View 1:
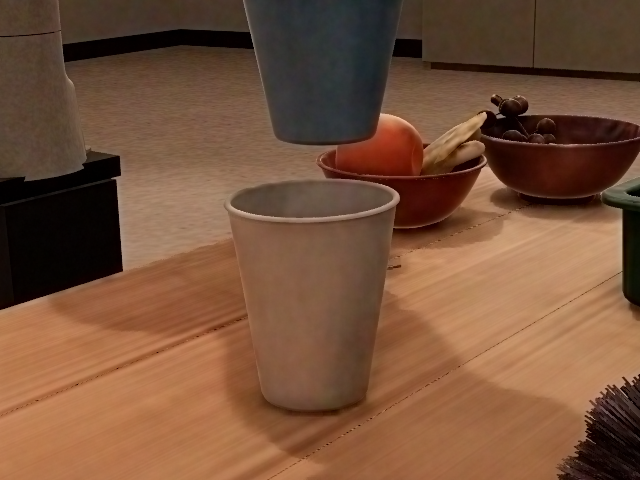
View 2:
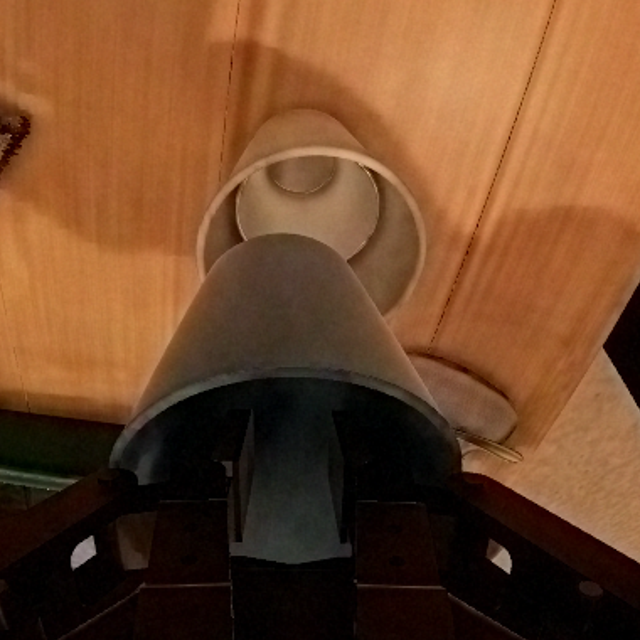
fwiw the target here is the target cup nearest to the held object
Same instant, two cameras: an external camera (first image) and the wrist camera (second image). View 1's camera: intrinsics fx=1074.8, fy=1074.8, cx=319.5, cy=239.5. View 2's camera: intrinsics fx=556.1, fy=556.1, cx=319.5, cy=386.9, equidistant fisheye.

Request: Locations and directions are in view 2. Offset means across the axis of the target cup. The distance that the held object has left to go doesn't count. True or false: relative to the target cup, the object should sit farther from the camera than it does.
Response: True

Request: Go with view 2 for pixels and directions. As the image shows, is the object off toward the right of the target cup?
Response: No
